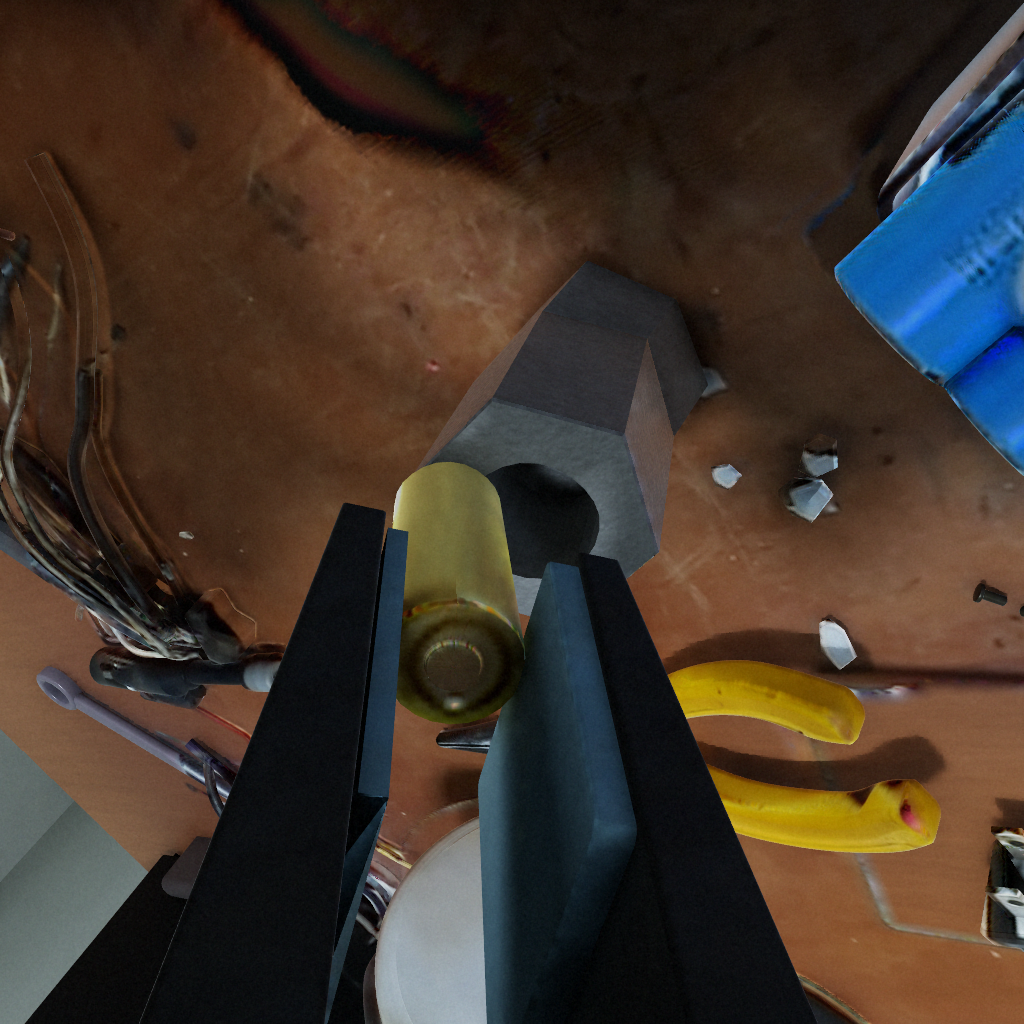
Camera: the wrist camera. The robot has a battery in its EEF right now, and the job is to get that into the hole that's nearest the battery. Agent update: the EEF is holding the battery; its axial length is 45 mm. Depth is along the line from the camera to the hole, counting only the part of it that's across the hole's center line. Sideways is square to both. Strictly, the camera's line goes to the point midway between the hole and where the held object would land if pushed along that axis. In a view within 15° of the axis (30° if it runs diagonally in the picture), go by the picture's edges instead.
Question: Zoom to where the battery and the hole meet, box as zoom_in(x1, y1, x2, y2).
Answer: zoom_in(130, 190, 600, 660)
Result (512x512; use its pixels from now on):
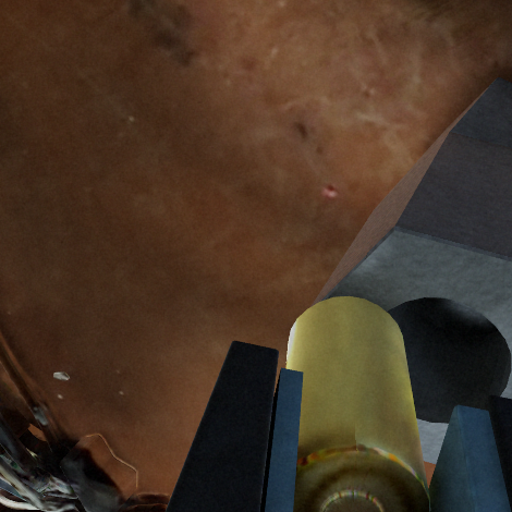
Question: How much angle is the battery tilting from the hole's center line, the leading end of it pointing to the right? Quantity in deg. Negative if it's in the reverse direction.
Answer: -11
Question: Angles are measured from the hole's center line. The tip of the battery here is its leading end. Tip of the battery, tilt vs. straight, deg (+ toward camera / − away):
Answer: -11°
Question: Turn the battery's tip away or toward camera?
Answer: toward
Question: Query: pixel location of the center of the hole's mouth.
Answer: (437, 358)
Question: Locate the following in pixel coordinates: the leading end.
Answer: (346, 343)
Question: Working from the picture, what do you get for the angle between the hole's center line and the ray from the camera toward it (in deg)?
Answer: 28 degrees
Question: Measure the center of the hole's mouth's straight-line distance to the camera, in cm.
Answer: 15.1 cm
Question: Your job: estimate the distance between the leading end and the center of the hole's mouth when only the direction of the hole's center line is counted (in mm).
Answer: 4 mm
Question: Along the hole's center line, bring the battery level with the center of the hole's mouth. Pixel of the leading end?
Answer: (354, 328)
